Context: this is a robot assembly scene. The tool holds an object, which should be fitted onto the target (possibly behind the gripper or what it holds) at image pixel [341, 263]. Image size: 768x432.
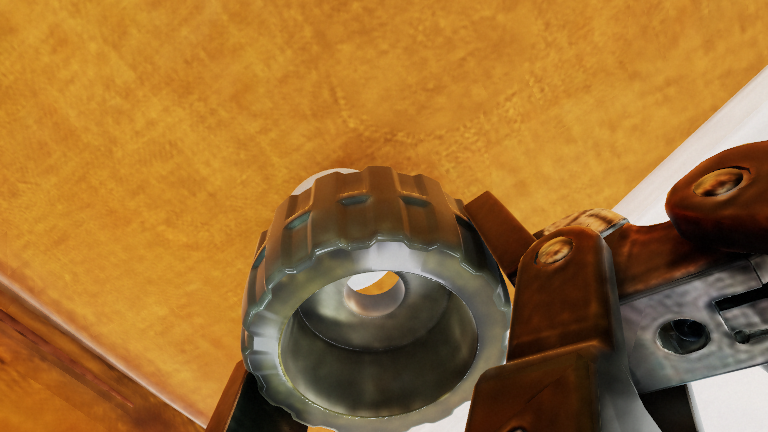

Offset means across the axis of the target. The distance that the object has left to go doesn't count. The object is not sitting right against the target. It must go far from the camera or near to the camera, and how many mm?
Near to the camera, by 1.9 mm.

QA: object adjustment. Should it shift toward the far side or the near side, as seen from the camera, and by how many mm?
Near side, 1.9 mm

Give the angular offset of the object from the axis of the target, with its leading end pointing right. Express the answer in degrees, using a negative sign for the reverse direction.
-1

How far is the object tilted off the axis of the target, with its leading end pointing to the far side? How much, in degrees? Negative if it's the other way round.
-1
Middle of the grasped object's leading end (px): (372, 270)
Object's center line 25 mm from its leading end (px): (378, 337)
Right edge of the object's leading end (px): (483, 265)
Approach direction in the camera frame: [-0.07, -0.46, 0.89]
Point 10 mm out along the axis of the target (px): (340, 285)
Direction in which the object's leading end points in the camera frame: [-0.08, -0.48, 0.87]

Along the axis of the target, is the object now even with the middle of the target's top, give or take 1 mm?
Yes
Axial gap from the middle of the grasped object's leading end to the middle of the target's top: 0.8 mm
